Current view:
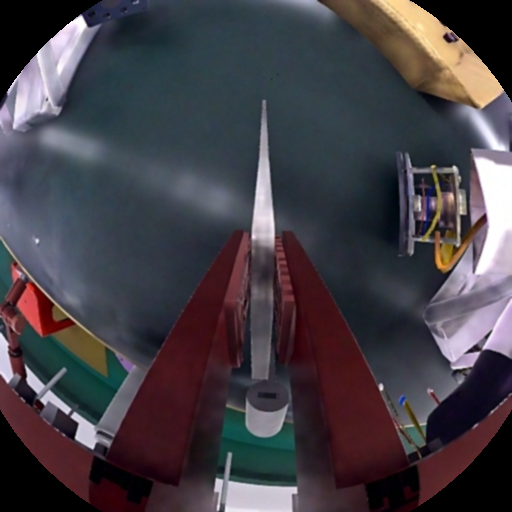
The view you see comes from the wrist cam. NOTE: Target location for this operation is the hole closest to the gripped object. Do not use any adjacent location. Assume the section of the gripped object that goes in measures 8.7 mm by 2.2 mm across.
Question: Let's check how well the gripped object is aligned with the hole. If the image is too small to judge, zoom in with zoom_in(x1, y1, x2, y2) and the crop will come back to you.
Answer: zoom_in(210, 330, 310, 430)
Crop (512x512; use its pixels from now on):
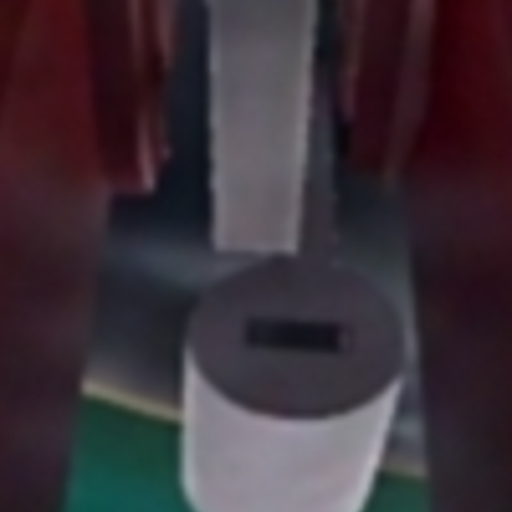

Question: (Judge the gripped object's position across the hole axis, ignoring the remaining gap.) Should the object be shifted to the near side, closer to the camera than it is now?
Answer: Yes

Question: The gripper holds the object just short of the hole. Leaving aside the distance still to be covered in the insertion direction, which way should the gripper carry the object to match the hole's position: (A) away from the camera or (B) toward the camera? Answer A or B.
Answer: B

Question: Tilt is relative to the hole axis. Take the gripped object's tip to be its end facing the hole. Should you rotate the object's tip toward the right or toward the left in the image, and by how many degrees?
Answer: Toward the left, 2°

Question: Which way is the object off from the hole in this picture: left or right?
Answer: left

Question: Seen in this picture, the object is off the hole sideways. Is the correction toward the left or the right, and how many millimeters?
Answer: Toward the right, 5.6 mm

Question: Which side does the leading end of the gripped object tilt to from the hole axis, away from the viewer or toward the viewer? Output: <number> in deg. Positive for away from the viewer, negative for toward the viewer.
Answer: 2

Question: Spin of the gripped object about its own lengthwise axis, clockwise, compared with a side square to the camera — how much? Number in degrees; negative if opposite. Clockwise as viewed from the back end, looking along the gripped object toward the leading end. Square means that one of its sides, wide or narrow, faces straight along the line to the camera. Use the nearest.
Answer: 1
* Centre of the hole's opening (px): (298, 335)
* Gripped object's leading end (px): (255, 244)
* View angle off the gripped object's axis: 40 degrees
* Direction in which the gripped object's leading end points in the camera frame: [-0.02, 0.96, 0.28]
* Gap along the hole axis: 12.6 mm
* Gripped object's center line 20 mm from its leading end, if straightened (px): (268, 104)
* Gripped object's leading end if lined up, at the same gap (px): (308, 264)
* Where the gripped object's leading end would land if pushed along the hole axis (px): (249, 315)
